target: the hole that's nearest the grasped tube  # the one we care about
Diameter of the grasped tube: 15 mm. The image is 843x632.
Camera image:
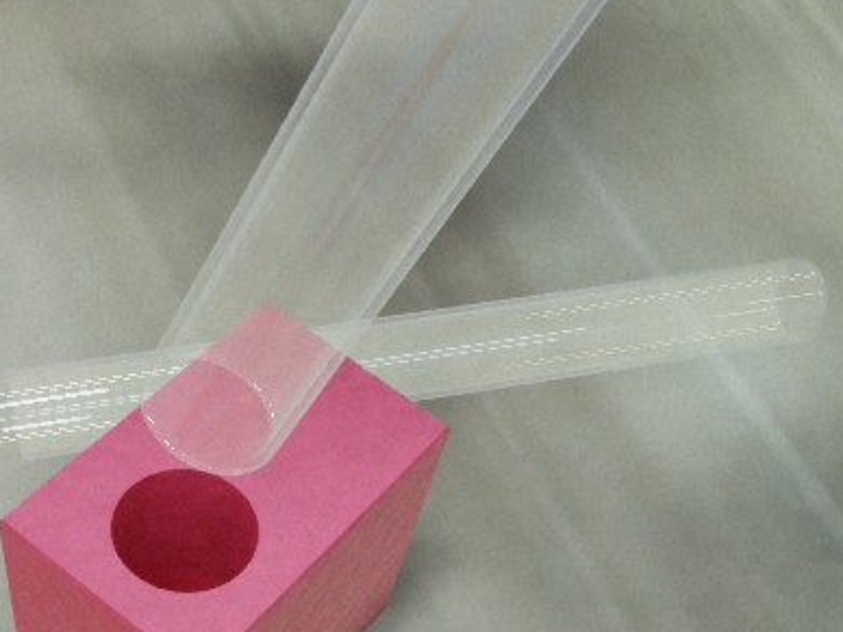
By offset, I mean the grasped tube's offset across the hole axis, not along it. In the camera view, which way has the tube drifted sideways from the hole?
To the right
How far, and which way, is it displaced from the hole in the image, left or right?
1.5 mm right
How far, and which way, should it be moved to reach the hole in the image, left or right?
1.5 mm left
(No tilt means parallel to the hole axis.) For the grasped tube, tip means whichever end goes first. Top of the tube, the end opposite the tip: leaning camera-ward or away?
Away
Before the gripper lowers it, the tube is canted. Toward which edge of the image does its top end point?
Right
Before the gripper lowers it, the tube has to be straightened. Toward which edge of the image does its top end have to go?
Left
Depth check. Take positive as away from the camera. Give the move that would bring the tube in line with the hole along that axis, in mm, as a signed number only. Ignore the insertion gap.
-1.9
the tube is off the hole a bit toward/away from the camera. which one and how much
away, 1.9 mm
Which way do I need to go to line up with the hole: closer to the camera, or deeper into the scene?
Closer to the camera.
